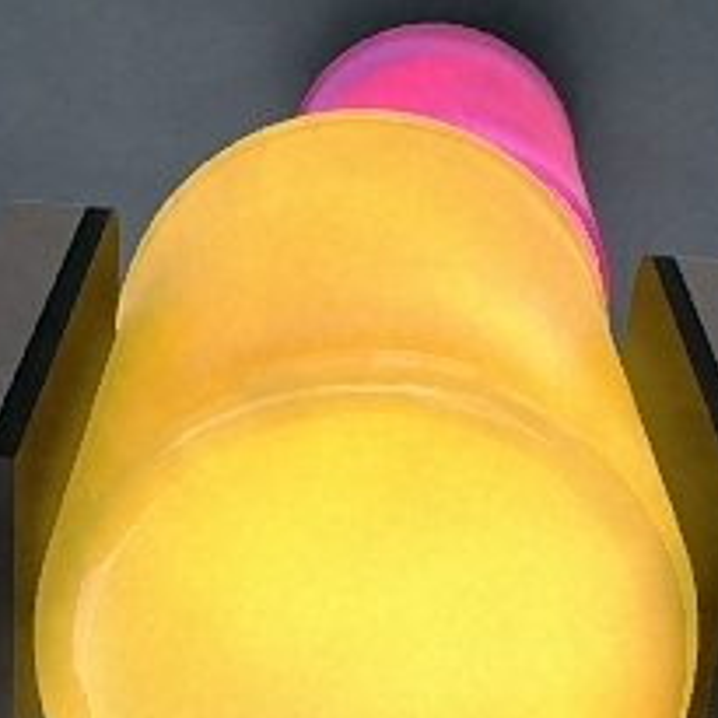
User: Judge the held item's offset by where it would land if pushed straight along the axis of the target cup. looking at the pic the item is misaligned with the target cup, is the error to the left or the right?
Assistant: to the left
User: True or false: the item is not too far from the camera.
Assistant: True
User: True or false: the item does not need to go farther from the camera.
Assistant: False
